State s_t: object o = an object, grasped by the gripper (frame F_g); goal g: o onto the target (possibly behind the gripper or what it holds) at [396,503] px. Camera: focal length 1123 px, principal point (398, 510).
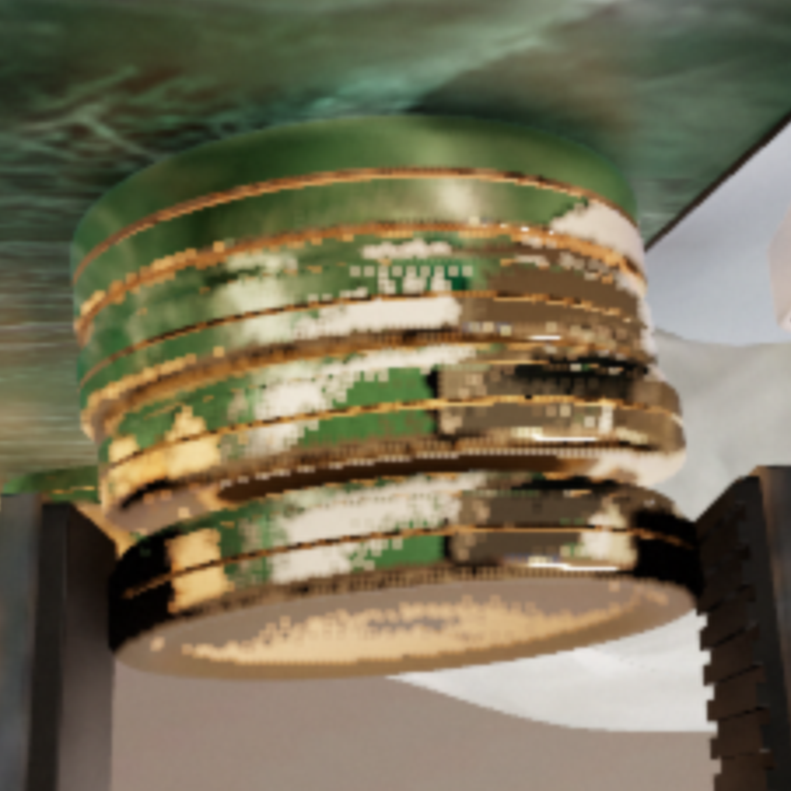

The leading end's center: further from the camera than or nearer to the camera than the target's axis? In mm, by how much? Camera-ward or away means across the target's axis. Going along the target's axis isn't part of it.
Can't tell exactly from this view: probably between 2.0 mm nearer and 13.0 mm further. I'd look again from closer, or from another side.

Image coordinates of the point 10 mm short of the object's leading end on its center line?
(408, 632)

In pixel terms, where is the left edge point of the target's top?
(112, 530)

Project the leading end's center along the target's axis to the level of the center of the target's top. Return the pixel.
(396, 503)

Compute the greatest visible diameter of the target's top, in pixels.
582 px

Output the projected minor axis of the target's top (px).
76 px

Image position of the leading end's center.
(401, 555)

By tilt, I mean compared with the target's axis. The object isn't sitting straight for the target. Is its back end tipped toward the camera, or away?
Toward
